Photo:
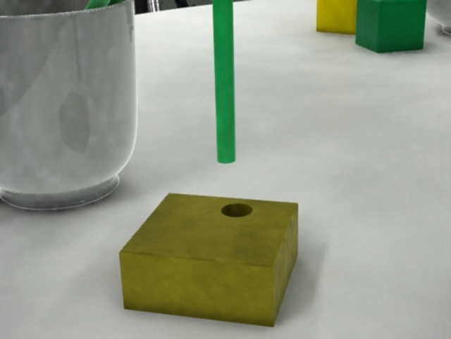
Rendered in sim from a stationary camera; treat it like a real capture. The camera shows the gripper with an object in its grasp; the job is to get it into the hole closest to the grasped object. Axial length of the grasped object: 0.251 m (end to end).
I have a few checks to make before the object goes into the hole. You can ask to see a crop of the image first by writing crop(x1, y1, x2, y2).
crop(150, 80, 330, 260)
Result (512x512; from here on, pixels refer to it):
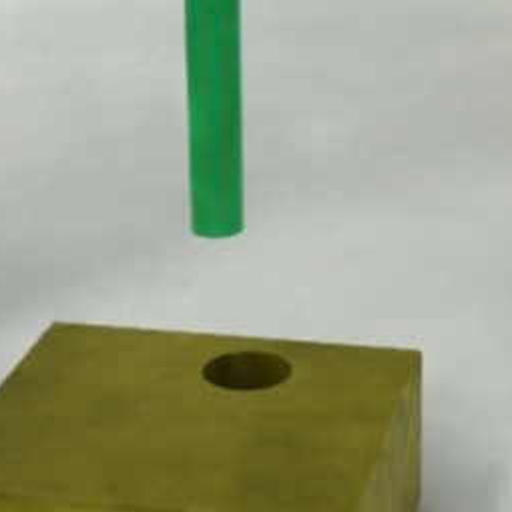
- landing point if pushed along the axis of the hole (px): (221, 362)
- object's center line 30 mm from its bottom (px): (211, 17)
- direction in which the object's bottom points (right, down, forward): [0.03, 0.93, 0.37]
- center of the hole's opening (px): (247, 370)
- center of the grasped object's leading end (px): (217, 228)
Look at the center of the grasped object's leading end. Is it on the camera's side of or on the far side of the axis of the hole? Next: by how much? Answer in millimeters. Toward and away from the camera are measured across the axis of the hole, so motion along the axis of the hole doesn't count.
far side, 3 mm
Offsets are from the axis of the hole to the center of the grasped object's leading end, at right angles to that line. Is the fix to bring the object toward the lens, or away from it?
Toward the lens, 3 mm.
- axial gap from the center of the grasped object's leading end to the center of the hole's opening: 20 mm
